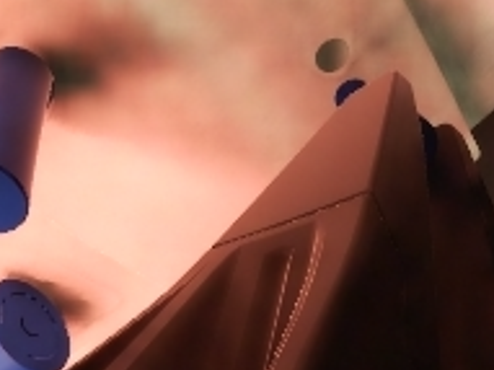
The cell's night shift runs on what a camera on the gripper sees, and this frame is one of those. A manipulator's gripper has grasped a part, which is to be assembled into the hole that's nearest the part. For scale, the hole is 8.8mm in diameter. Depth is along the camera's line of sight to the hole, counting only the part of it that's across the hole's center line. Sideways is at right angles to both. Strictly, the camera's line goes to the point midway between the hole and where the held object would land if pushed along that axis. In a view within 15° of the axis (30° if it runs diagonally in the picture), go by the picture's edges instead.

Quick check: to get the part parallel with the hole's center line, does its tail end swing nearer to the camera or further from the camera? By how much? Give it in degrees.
Hard to tell from this view: somewhere between 1 deg further and 32 deg further. A closer look or another angle would help.
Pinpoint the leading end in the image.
[352, 95]
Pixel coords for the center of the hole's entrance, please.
[333, 55]
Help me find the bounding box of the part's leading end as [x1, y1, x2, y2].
[334, 77, 369, 112]
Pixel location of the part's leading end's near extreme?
[340, 83]
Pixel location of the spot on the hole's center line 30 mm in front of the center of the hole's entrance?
[397, 123]
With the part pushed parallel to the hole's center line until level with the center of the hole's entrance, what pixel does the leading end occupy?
[326, 65]
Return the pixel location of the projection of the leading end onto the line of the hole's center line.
[360, 84]
